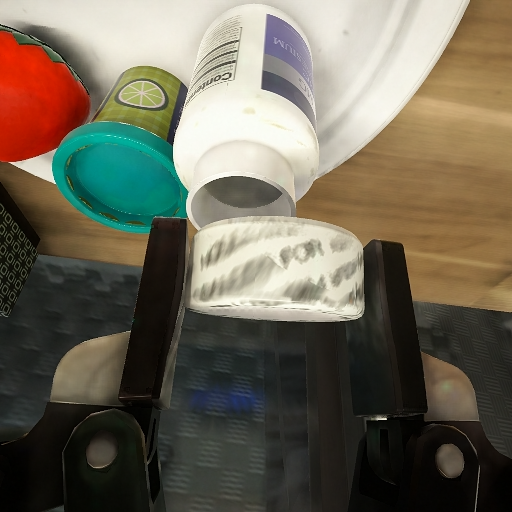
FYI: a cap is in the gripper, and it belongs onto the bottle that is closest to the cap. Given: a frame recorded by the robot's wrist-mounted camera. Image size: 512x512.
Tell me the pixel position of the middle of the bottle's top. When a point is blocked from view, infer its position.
(240, 214)
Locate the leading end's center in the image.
(277, 241)
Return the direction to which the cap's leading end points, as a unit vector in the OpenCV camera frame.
[0.06, -0.97, 0.24]
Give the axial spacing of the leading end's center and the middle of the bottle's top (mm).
17.1 mm
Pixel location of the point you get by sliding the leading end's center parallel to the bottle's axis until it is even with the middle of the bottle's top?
(277, 189)
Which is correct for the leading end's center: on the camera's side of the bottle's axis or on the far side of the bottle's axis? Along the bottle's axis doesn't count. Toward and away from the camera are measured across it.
camera's side
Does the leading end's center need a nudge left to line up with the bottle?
yes
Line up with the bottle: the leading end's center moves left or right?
left
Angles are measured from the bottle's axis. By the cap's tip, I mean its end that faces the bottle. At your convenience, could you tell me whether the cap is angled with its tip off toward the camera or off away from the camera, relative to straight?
Toward
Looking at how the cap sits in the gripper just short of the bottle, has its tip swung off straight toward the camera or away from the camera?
Its tip has swung 22° toward the camera.
